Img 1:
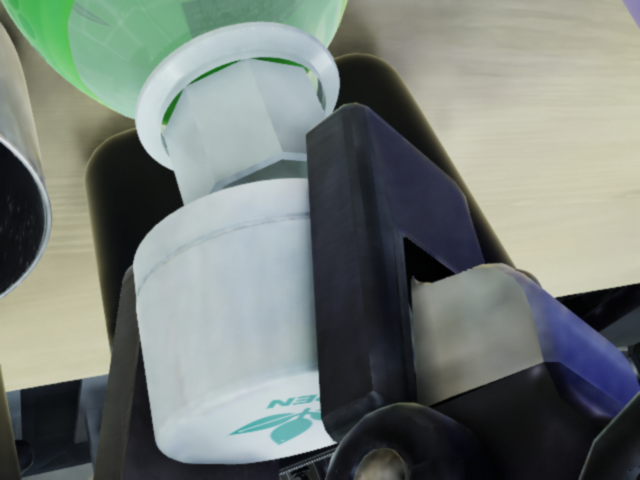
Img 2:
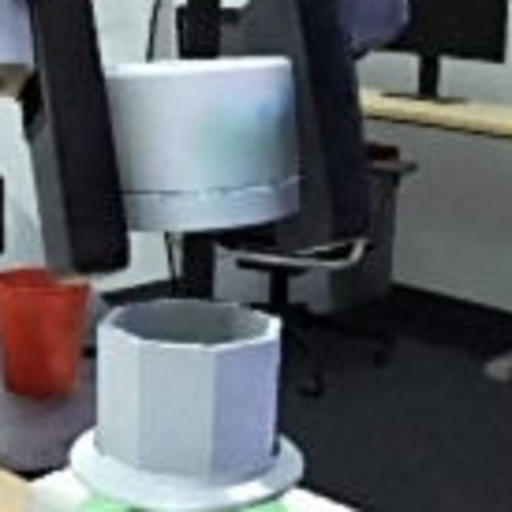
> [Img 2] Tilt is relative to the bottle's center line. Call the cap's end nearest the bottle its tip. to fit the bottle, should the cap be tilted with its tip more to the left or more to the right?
left
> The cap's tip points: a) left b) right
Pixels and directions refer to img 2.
b
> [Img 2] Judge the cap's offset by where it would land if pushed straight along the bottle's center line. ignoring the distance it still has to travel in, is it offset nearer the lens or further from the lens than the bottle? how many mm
further from the lens, 12 mm
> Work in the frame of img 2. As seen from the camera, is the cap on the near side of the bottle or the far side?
far
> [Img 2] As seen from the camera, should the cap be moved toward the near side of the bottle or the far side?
near
